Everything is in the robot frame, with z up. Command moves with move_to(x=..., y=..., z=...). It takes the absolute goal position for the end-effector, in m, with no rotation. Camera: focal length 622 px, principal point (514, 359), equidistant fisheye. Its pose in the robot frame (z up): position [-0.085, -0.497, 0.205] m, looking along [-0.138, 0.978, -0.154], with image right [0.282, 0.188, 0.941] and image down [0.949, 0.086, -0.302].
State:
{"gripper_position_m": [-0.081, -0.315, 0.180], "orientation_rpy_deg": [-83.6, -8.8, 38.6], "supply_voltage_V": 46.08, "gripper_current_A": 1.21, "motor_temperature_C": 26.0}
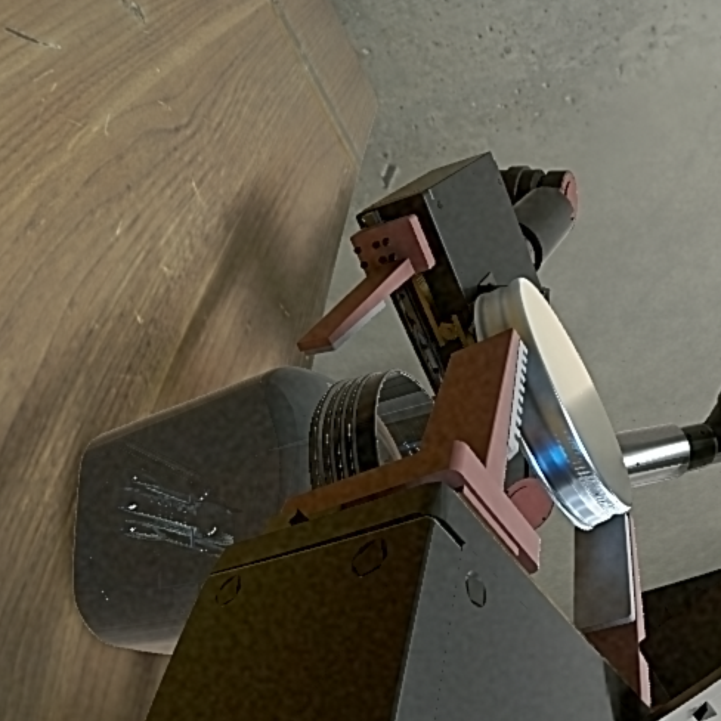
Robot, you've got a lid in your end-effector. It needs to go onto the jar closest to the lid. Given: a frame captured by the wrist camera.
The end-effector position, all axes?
[-0.081, -0.315, 0.180]
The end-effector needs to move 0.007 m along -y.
move_to(x=-0.081, y=-0.322, z=0.180)
